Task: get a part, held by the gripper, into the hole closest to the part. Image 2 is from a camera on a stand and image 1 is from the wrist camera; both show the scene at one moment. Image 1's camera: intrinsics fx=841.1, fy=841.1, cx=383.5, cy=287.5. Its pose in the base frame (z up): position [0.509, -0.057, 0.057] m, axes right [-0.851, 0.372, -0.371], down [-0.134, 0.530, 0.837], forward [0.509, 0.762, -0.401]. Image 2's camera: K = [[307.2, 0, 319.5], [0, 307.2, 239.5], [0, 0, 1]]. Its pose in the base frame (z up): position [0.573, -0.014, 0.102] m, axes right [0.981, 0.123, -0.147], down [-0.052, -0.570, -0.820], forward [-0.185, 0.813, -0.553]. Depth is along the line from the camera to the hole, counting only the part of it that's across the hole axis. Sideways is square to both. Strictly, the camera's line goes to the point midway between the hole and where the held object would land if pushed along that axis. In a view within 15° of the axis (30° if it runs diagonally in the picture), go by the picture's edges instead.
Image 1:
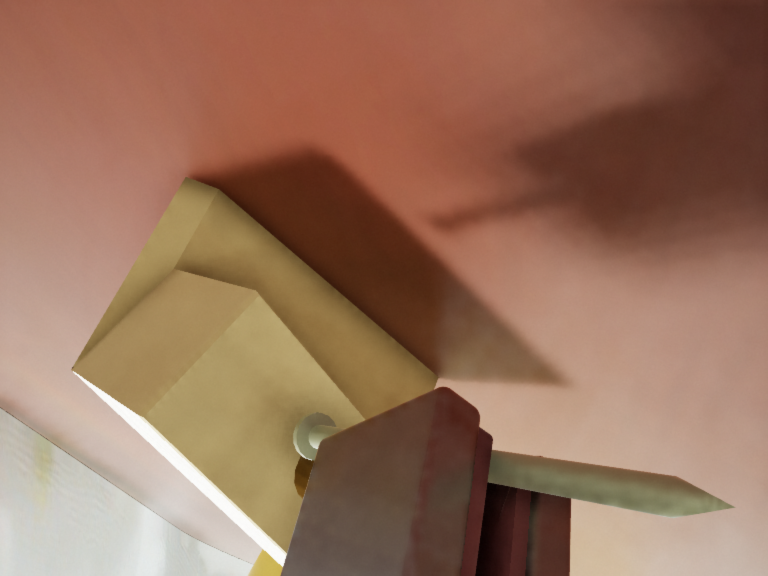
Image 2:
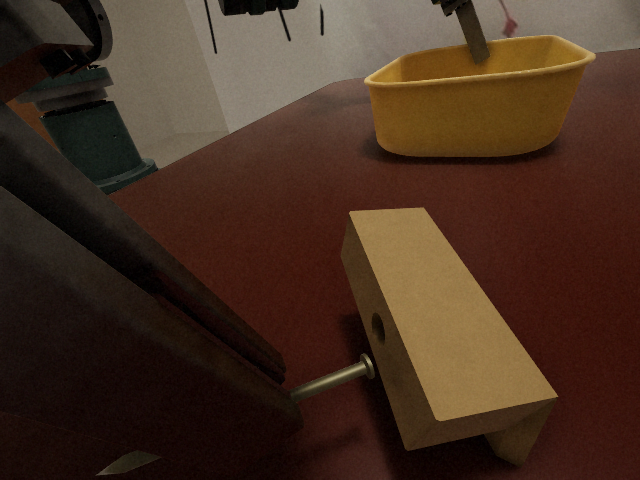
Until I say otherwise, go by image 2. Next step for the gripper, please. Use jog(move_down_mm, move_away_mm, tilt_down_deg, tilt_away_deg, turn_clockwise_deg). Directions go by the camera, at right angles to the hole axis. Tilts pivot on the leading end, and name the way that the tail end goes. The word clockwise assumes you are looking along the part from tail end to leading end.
jog(-8.2, 2.5, -11, 0, 0)
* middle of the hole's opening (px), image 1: (323, 471)
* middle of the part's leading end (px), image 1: (314, 436)
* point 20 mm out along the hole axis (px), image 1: (414, 522)
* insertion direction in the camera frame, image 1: [-0.59, -0.12, 0.80]
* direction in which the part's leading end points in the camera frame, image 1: [-0.54, 0.07, 0.84]
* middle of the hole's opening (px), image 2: (377, 329)
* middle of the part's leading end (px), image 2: (368, 365)
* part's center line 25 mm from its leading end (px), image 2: (270, 405)
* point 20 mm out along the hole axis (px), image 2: (303, 339)
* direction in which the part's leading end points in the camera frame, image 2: [0.93, -0.25, 0.26]
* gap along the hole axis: 5.0 mm
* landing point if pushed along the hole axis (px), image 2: (387, 362)
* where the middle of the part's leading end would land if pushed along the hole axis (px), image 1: (294, 426)
